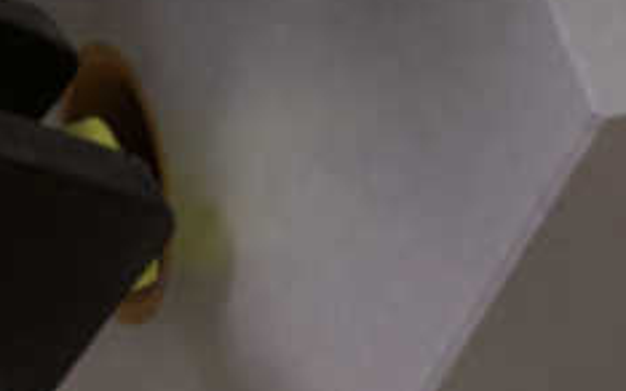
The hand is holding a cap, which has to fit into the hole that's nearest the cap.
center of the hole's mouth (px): (114, 184)
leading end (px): (122, 199)
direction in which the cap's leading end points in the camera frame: [0.87, -0.33, 0.36]
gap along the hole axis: 4.3 mm
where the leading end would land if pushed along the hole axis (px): (169, 192)

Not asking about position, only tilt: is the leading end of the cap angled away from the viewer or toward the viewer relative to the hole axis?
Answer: toward

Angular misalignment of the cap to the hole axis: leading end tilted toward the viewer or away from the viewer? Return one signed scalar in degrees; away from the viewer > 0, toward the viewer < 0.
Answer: -9

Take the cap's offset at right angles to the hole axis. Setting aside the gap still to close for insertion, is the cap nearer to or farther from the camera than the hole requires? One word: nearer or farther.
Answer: nearer

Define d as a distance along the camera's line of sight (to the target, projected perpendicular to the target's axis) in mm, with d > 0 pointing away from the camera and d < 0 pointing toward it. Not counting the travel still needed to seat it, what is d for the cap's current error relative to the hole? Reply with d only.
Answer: -12.3

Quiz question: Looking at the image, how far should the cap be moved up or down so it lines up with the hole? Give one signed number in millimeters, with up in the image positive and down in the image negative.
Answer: +1.4 mm

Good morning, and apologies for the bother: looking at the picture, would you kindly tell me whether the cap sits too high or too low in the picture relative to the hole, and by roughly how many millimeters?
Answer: Too low, by 1.4 mm

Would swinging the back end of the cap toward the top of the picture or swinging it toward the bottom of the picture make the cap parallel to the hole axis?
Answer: up

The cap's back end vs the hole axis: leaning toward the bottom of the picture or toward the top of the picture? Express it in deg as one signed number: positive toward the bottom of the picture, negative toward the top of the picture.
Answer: 12
